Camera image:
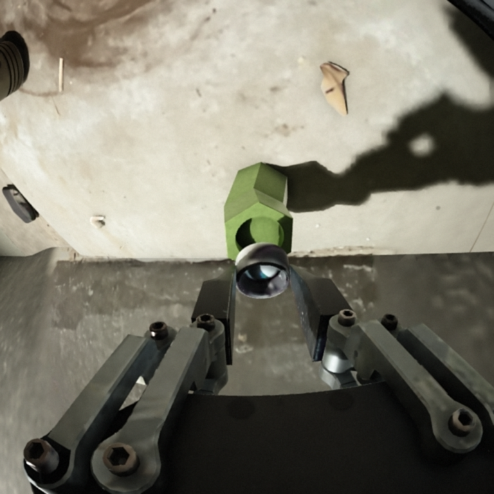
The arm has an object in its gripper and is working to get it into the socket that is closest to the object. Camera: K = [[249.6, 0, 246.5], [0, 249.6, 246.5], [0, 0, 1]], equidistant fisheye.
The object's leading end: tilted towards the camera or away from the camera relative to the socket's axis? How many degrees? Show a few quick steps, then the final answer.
If it were straight, the object would be seen about 34° from end-on
It's seen about 45° from end-on
Its rear end leans 45 - 34 = 11° away from the camera, so its leading end points towards the camera
Final answer: 11° towards
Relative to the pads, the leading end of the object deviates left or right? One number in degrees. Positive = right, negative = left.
0
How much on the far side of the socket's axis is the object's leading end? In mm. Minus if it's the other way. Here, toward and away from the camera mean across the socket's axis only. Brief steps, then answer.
Leading end at (261, 261), socket at (259, 238)
Gap along the axis ≈ 17.6 mm
Pushed straight in, it lands at (257, 246)
Its miss has a component of 6.4 px away from the camera
Scale that way ≈ 1.39 px/mm
Offset = 6.4 / 1.39 = 4.6 mm
Final answer: +4.6
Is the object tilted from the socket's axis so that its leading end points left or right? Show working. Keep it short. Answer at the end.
Leading end at (261, 261)
10 mm back along its center line: (262, 274)
If it were straight, that would be at (264, 271)
The difference has a component of 2.5 px left
At about 1.86 px/mm, that's 2.5 / 1.86 = 1.3 mm
Its rear end leans asin(1.3 / 10) = 7° that way, so its leading end points right
Final answer: right
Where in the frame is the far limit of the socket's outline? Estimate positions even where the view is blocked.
(265, 258)
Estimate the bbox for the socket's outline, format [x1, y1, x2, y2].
[235, 216, 283, 259]
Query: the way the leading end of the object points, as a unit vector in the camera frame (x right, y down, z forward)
[-0.01, -0.67, 0.74]
